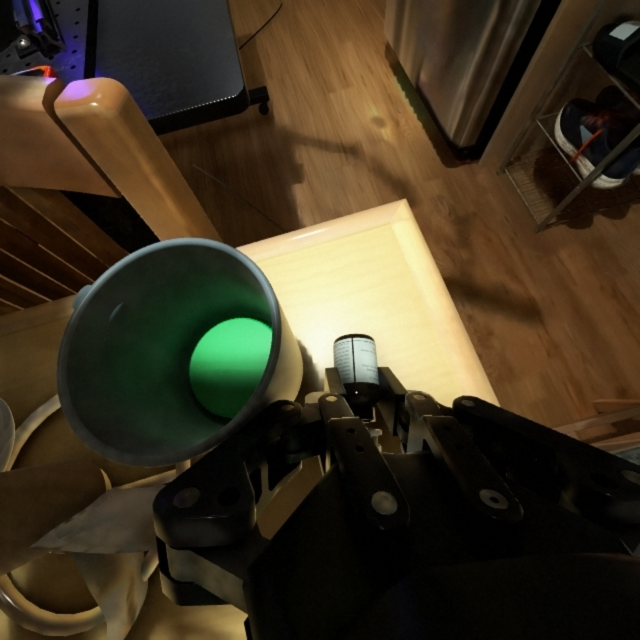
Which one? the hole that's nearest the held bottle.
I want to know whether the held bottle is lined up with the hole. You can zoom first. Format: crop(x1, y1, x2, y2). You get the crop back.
crop(290, 300, 450, 460)
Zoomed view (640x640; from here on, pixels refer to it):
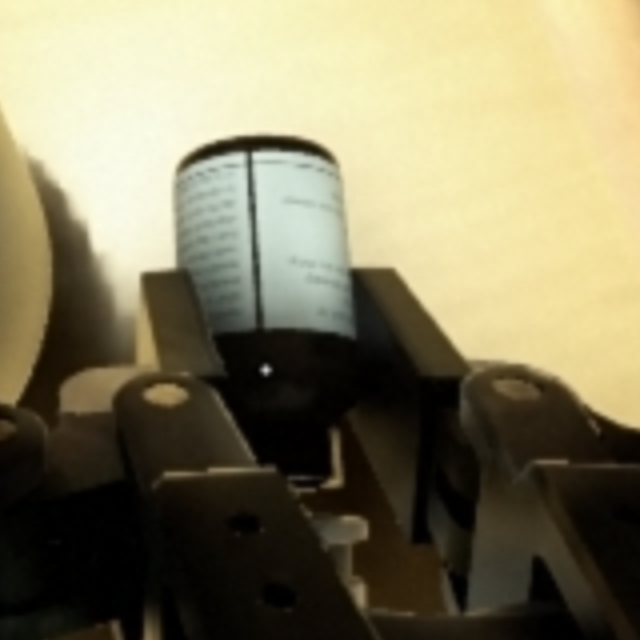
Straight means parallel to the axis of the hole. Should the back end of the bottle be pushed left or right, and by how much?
Right, 2°
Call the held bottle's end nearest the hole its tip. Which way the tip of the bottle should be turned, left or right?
It should be turned to the left.
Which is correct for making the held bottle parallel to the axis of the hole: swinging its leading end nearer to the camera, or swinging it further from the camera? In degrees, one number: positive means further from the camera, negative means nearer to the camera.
8
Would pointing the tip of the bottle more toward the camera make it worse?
Yes
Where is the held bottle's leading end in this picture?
(276, 484)
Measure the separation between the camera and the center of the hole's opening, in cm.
17.4 cm
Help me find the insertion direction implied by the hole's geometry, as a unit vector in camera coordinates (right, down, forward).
[-0.01, 0.95, -0.31]
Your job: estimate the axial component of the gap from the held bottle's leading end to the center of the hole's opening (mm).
4.5 mm
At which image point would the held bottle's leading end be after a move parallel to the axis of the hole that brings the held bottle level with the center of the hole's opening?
(277, 519)
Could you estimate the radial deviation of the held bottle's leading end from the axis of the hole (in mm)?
6.9 mm
